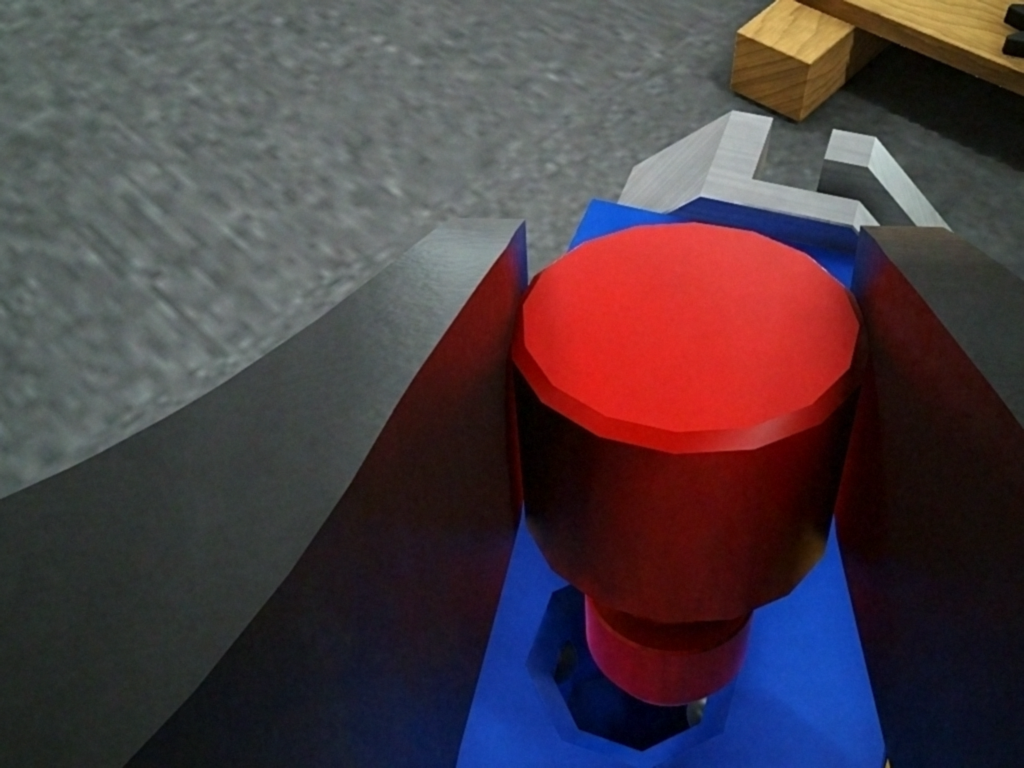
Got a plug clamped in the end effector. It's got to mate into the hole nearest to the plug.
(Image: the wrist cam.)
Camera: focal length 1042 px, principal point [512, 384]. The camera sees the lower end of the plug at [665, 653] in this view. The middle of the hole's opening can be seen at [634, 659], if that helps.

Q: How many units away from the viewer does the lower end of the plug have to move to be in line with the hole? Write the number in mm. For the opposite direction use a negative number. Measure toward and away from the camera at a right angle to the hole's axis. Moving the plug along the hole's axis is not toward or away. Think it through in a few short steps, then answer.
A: Lower end at [665, 653], hole at [634, 659]
Gap along the axis ≈ 7.3 mm
Pushed straight in, it lands at [661, 680]
Its miss has a component of 17.4 px toward the viewer
Scale that way ≈ 8.83 px/mm
Offset = 17.4 / 8.83 = 2.0 mm
Answer: 2.0

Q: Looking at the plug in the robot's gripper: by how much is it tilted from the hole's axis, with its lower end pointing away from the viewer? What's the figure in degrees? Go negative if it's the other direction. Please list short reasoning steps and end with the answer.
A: If it were straight, the plug would be seen about 23° from end-on
It's seen about 33° from end-on
Its tail end leans 33 - 23 = 10° away from the viewer, so its lower end points toward the viewer
Answer: -10

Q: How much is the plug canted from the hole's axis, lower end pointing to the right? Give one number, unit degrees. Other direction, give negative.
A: 2

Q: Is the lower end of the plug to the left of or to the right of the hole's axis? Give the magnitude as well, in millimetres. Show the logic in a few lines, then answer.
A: Lower end at [665, 653], hole at [634, 659]
Gap along the axis ≈ 7.3 mm
Pushed straight in, it lands at [661, 680]
Its miss has a component of 29.3 px to the right
Scale that way ≈ 9.36 px/mm
Offset = 29.3 / 9.36 = 3.1 mm
Answer: 3.1 mm right
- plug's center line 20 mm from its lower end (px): [673, 526]
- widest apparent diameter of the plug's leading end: 134 px
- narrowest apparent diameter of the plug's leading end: 113 px
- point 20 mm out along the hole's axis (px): [640, 574]
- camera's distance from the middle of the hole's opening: 11.8 cm
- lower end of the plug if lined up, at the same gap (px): [636, 631]
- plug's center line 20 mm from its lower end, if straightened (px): [677, 560]
